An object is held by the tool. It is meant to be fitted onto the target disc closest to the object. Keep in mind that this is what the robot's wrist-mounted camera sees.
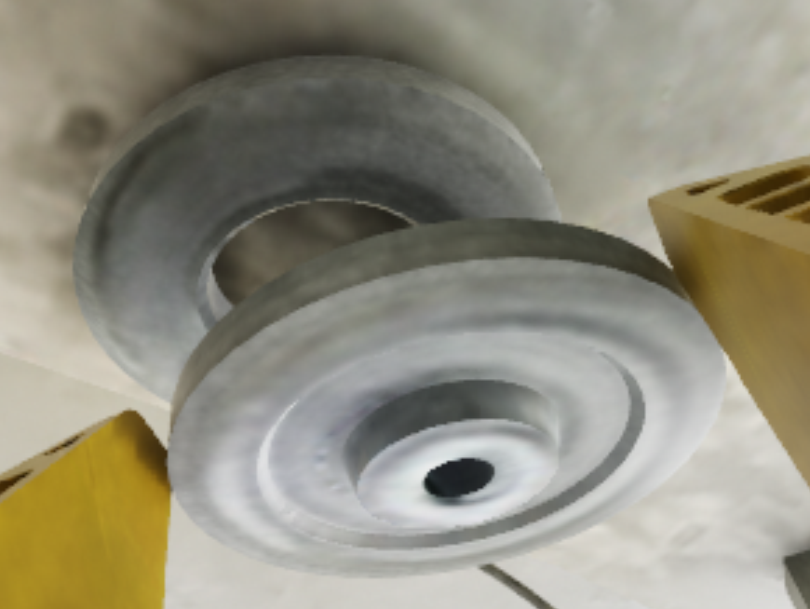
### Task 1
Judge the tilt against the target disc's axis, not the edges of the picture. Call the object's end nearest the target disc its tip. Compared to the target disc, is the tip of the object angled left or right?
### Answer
Left.
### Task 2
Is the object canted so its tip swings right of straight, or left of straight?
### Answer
Left
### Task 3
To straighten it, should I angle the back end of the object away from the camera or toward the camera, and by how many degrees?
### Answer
Toward the camera, 3 degrees
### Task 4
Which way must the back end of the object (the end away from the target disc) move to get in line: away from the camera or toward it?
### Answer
Toward it
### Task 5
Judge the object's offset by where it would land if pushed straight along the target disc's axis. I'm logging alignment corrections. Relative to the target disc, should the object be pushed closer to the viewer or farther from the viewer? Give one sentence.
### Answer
It should be pushed closer to the viewer.
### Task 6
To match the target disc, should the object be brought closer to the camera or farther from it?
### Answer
Closer
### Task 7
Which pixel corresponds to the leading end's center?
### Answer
(443,411)
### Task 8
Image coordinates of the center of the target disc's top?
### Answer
(327,298)
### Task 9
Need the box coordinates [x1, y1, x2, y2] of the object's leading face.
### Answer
[170, 217, 703, 539]
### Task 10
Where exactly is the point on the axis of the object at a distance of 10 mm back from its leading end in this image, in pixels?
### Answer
(455,461)
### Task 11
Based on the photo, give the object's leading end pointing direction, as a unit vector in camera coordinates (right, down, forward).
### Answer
[-0.13, -0.62, 0.77]
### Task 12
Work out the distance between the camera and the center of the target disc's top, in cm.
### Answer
16.3 cm
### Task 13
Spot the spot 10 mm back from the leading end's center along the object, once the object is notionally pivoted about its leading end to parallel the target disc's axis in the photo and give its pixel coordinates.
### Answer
(453,460)
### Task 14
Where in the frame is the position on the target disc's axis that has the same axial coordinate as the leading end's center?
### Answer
(333,401)
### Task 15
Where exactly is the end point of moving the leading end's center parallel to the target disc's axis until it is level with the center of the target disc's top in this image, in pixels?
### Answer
(424,310)
